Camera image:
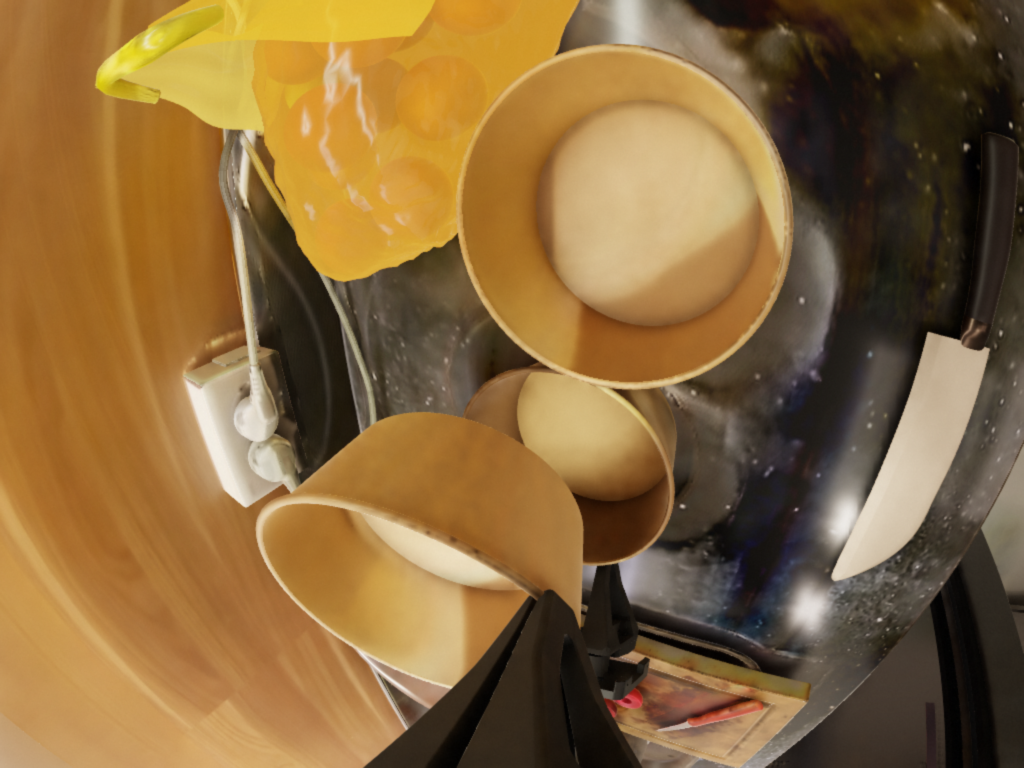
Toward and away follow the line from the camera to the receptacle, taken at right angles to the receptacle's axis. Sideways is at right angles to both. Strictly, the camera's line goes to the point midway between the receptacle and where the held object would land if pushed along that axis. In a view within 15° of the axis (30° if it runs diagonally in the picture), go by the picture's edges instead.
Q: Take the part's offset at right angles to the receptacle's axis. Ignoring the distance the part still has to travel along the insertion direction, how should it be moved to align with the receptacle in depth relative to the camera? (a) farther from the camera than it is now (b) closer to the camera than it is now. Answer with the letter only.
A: a
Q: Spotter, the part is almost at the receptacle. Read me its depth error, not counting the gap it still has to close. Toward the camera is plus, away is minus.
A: +6.0 mm
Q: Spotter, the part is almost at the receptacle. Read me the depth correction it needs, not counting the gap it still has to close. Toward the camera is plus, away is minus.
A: -6.0 mm
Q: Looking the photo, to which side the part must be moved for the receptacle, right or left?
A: Right
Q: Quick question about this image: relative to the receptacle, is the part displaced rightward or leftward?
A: It's displaced leftward.
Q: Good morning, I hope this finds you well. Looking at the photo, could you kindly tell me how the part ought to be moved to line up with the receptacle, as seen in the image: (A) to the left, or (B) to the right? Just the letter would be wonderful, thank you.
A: B
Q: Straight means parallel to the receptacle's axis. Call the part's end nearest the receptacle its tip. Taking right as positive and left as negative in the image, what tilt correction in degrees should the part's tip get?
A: 15°
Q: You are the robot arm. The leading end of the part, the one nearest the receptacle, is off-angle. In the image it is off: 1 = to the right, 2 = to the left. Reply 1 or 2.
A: 2
